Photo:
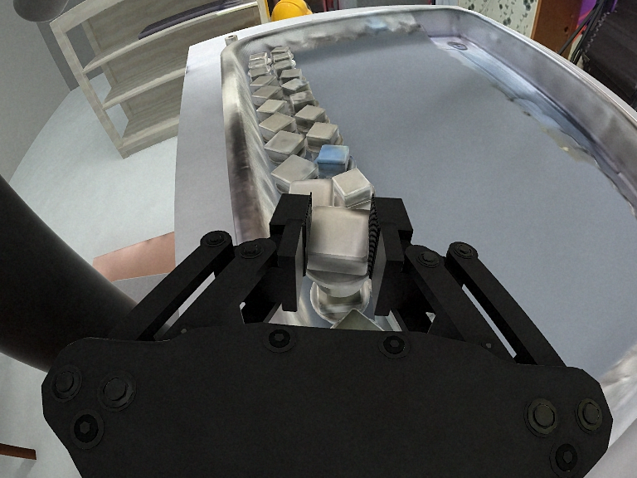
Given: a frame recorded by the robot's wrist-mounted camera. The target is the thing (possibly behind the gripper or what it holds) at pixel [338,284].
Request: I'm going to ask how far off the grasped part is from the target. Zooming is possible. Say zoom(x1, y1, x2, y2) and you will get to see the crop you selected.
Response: zoom(260, 220, 400, 360)
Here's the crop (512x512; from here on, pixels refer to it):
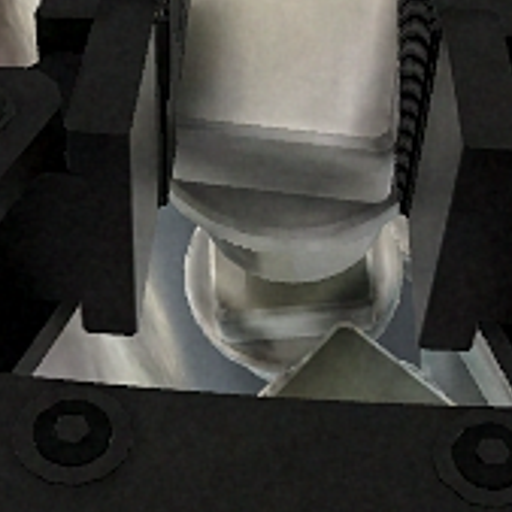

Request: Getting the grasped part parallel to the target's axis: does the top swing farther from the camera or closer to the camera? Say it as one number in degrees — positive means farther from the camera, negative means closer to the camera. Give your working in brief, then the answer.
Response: If it were straight, the grasped part would be seen about 28° from end-on
It's seen about 28° from end-on
Its top leans 28 - 28 = 0°
Answer: 0

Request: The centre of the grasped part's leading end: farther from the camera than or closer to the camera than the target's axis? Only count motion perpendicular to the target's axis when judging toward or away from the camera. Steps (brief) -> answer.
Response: Lower end at [294, 200], target at [289, 234]
Gap along the axis ≈ 12.4 mm
Pushed straight on, it lands at [299, 251]
Its miss has a component of 17.7 px closer to the camera
Scale that way ≈ 7.88 px/mm
Offset = 17.7 / 7.88 = 2.2 mm
Answer: Closer

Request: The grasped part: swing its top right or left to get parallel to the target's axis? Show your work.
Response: Lower end at [294, 200]
20 mm back along its center line: [291, 93]
If it were straight, that would be at [285, 94]
The difference has a component of 6.3 px right
At about 11.34 px/mm, that's 6.3 / 11.34 = 0.6 mm
Its top leans asin(0.6 / 20) = 2° that way, so its lower end points left
Answer: Left

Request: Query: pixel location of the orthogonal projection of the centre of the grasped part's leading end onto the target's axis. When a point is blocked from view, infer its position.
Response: [284, 182]
